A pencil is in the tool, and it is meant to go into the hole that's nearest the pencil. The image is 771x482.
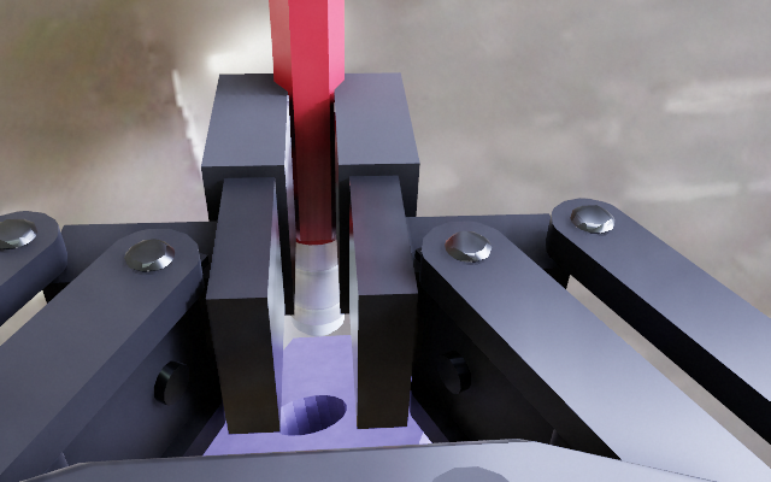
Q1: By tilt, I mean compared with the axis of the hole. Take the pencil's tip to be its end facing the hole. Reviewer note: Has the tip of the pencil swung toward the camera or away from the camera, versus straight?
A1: The tip has swung 24° away from the camera.
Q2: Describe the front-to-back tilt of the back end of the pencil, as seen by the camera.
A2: Leaning toward the camera
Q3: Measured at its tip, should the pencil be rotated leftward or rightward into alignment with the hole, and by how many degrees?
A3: Rightward, 6°
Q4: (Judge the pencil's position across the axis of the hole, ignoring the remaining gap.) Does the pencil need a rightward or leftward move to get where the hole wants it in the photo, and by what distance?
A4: Leftward, 3.6 mm
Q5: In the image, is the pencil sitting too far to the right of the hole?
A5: Yes
